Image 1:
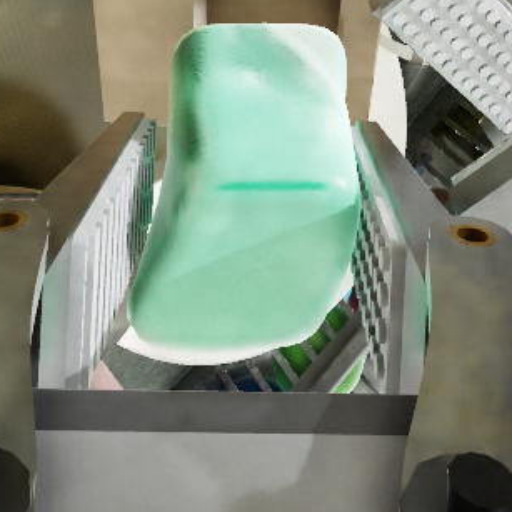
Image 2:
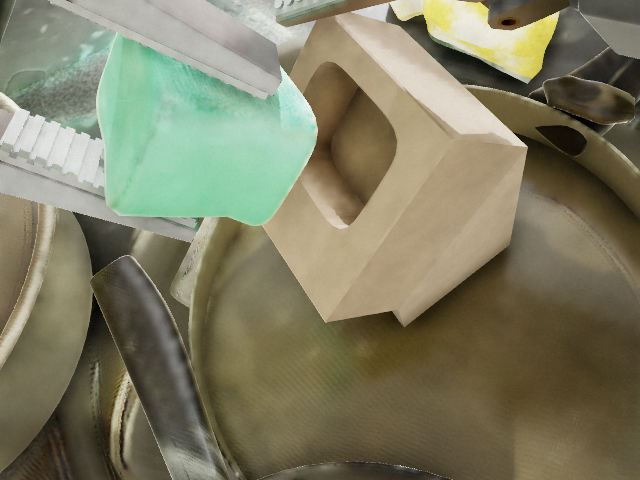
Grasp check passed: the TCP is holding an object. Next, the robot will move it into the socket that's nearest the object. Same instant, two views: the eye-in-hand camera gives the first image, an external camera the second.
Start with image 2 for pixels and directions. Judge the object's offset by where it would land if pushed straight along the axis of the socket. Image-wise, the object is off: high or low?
High
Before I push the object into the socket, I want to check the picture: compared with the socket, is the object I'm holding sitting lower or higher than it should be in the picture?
higher
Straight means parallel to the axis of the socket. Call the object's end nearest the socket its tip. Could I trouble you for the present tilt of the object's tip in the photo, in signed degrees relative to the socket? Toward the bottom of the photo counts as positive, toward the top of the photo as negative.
+5°
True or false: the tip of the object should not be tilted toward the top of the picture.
False
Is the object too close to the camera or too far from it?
Too far
